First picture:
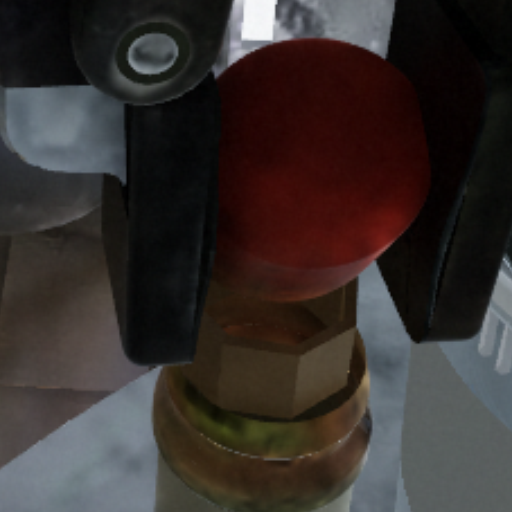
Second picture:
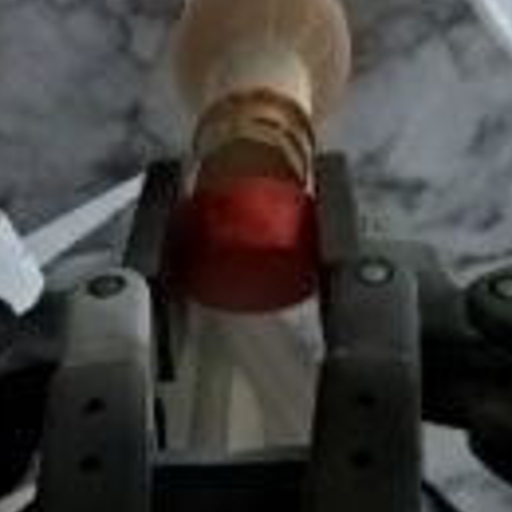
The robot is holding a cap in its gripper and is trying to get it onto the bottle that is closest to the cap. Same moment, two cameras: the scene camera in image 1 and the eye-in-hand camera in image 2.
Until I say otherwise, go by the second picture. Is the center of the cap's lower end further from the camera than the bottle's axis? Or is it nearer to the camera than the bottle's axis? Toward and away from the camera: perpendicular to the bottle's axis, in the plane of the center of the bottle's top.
nearer
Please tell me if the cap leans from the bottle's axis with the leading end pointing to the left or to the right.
left
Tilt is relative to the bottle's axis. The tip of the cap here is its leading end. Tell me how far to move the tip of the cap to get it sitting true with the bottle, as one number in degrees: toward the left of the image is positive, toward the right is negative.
-2°
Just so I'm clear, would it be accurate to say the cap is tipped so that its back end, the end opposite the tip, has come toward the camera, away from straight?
No
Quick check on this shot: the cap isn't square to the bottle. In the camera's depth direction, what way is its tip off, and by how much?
Toward the camera, 31°
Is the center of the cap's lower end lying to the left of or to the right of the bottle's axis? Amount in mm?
right, 1 mm
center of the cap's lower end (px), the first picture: (282, 189)
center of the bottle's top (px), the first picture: (267, 285)
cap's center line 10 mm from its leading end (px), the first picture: (301, 157)
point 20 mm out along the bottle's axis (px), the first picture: (284, 145)
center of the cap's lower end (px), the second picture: (248, 215)
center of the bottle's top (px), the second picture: (247, 188)
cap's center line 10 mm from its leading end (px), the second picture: (247, 267)
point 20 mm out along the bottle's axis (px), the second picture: (243, 239)
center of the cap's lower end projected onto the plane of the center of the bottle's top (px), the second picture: (250, 183)
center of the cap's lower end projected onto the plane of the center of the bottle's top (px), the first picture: (271, 278)
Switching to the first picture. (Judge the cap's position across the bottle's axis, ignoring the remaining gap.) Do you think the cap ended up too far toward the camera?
No
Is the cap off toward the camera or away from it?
away
